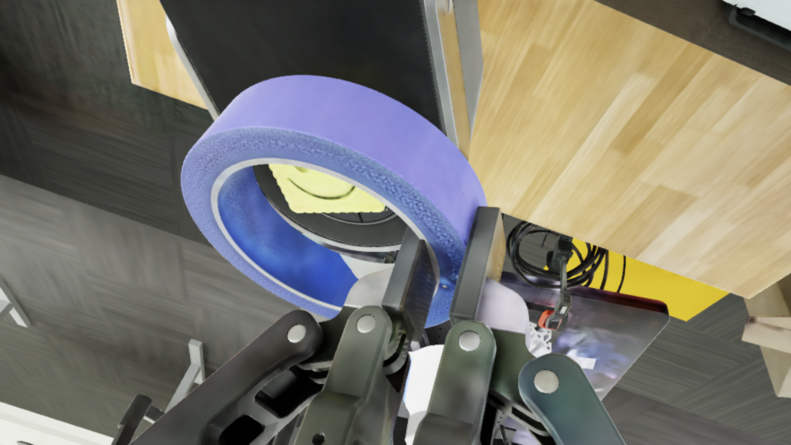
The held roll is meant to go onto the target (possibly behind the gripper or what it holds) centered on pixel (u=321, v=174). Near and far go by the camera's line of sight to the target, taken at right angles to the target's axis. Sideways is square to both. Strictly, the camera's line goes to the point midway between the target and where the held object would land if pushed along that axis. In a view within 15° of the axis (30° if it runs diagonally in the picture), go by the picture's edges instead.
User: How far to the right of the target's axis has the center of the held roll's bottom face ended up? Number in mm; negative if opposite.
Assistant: 14.2
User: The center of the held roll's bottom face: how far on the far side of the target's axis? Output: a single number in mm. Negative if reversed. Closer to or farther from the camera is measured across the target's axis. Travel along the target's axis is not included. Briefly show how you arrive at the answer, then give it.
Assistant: Leading end at [348, 198], target at [321, 174]
Gap along the axis ≈ 36.1 mm
Pushed straight on, it lands at [373, 140]
Its miss has a component of 53.1 px to the near side
Scale that way ≈ 1.67 px/mm
Offset = 53.1 / 1.67 = 31.8 mm
Answer: -31.8
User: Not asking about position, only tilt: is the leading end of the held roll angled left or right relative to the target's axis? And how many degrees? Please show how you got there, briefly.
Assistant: Leading end at [348, 198]
20 mm back along its center line: [327, 240]
If it were straight, that would be at [332, 238]
The difference has a component of 3.3 px left
At about 2.95 px/mm, that's 3.3 / 2.95 = 1.1 mm
Its back end leans asin(1.1 / 20) = 3° that way, so its leading end points right
Answer: Right, 3°
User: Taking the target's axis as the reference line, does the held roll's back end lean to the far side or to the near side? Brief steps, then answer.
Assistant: Leading end at [348, 198]
20 mm back along its center line: [327, 240]
If it were straight, that would be at [332, 238]
The difference has a component of 3.6 px to the far side
At about 1.8 px/mm, that's 3.6 / 1.8 = 2.0 mm
Its back end leans asin(2.0 / 20) = 6° that way, so its leading end points to the near side
Answer: Far side
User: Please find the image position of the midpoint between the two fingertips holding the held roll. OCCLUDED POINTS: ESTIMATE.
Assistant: [461, 224]
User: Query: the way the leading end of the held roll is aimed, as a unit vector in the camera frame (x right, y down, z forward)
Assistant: [0.30, -0.74, 0.60]
